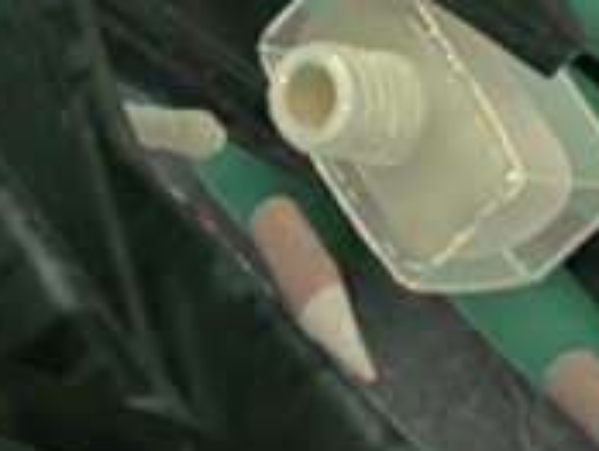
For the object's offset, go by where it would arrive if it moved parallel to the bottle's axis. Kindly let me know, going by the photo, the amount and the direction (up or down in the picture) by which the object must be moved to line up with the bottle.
Up, 6 mm
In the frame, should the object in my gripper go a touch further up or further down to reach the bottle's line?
up
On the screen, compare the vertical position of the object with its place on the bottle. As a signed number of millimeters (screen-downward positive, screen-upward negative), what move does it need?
-6 mm
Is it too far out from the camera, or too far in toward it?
Too far out from the camera, 3 mm.
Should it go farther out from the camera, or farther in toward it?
Farther in toward the camera, 3 mm.
